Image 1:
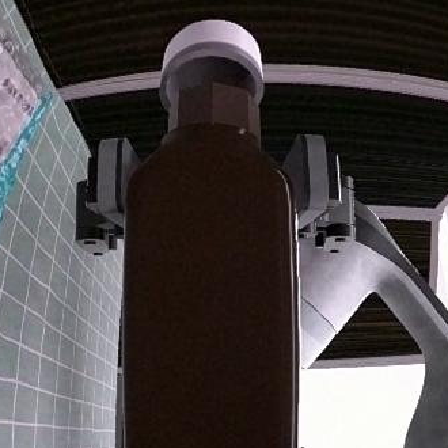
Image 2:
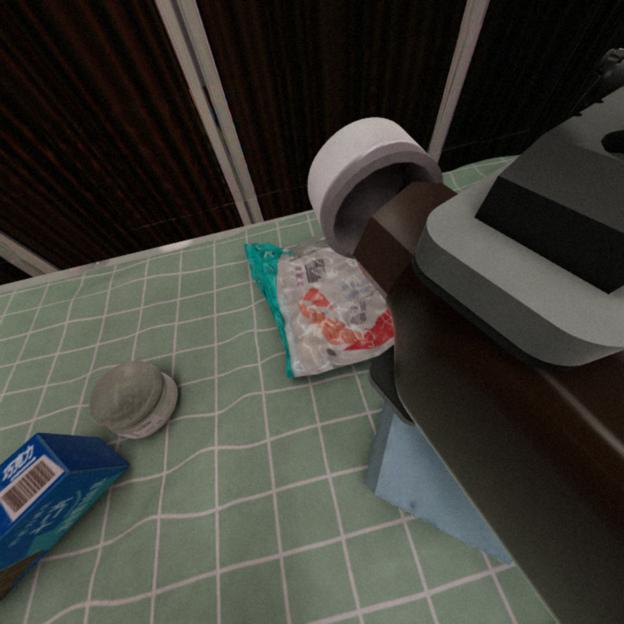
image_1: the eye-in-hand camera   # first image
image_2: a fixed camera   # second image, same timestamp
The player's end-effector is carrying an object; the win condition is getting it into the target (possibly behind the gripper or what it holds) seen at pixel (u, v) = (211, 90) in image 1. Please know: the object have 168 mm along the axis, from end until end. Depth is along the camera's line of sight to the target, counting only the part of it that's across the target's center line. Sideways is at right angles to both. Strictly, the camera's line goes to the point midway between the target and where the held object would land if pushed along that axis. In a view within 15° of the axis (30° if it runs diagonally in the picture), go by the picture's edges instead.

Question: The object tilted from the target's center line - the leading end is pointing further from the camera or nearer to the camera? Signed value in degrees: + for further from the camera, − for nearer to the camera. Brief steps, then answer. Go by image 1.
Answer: Leading end at (214, 107)
50 mm back along its center line: (214, 246)
If it were straight, that would be at (216, 231)
The difference has a component of 18.7 px further from the camera
At about 1.57 px/mm, that's 18.7 / 1.57 = 11.9 mm
Its tail end leans asin(11.9 / 50) = 14° that way, so its leading end points nearer to the camera
Final answer: -14
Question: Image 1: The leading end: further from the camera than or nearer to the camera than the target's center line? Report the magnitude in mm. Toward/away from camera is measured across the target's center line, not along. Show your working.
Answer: Image 1: leading end at (214, 107), target at (211, 90)
Image 2: leading end at (397, 232), target at (383, 216)
Let g be the gap along the axis, d the offset away from image 1's camera, and s the offset to the right in image 1
s ≈ 0.9 mm
In image 1 it looks 6.1 mm out along the axis: 0.65 g + 0.76 d = 6.1
In image 2 it looks 0.9 mm across the axis (right is positive): 0.83 d + 0.56 s = 0.9
Solving: g = 8.8 mm, d = 0.5 mm
Final answer: 0.5 mm further
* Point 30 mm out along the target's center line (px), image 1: (212, 151)
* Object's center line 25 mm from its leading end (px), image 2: (465, 294)
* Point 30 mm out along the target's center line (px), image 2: (432, 292)
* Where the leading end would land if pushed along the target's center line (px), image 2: (385, 213)
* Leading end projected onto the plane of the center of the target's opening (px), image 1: (213, 91)
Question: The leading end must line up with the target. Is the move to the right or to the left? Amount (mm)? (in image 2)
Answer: 0.9 mm left
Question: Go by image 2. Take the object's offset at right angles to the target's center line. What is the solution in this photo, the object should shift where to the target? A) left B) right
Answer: A
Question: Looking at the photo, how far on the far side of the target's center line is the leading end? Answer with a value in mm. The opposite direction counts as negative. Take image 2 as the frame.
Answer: -0.4
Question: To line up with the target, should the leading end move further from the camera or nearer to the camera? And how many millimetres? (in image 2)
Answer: 0.4 mm further
